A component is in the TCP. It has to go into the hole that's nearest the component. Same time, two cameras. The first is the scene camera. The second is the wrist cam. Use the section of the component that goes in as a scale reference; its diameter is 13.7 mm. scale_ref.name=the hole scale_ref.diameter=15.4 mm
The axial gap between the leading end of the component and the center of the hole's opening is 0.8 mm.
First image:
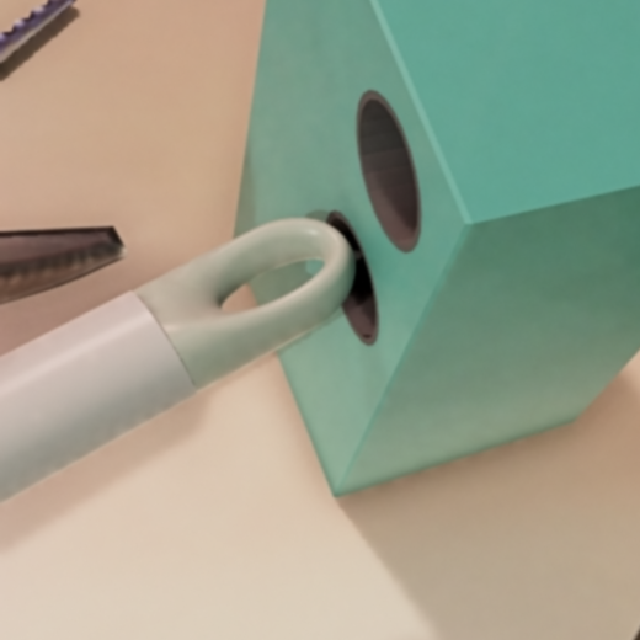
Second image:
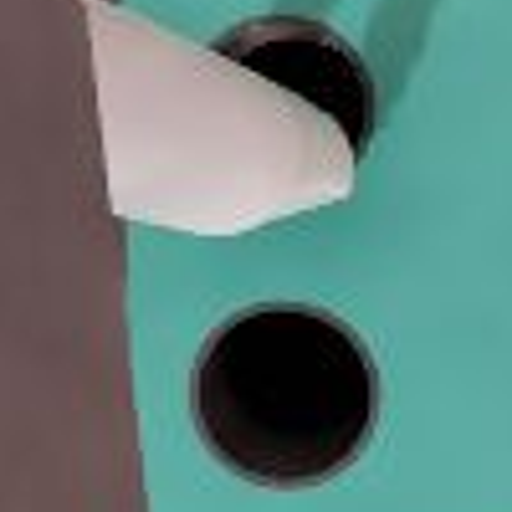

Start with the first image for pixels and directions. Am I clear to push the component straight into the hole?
Not yet. Swing the component's tail end 14 deg toward the top of the picture, pivoting on its leading end. Move the component 4.1 mm toward the bottom of the picture and 5.0 mm away from the viewer. Then push it straight in.
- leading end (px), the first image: (348, 244)
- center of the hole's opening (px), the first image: (351, 278)
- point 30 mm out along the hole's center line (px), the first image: (105, 338)
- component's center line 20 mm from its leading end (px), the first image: (200, 323)
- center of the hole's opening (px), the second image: (278, 109)
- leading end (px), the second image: (299, 178)
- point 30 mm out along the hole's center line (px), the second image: (261, 106)
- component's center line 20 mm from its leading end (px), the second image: (235, 157)
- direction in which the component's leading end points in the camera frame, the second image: [0.42, 0.09, 0.90]
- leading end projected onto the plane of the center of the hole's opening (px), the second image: (299, 178)
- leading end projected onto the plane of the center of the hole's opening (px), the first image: (354, 243)
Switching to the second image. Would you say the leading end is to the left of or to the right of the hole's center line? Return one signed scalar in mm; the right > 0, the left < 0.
1.9
